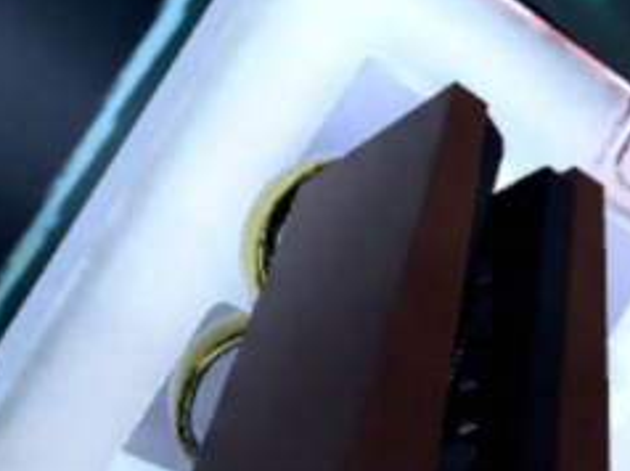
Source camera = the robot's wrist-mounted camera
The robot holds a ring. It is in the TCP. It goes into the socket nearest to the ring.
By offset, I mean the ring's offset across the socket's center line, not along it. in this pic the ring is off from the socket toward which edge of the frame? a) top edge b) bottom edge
b

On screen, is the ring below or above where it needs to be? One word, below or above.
below

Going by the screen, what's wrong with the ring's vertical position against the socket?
It's low

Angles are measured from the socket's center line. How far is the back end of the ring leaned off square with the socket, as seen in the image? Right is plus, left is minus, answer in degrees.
8°

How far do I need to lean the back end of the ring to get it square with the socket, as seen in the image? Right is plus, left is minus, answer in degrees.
-8°

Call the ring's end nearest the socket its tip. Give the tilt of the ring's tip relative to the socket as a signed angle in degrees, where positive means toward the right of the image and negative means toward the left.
-8°

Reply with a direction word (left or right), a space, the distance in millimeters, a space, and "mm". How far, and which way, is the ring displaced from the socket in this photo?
left 10.3 mm

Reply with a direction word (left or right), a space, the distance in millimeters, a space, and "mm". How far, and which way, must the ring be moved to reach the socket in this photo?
right 10.3 mm

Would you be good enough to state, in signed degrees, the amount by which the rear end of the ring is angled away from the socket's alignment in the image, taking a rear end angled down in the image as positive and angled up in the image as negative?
-6°

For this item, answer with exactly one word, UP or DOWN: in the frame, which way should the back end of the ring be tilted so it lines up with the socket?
DOWN
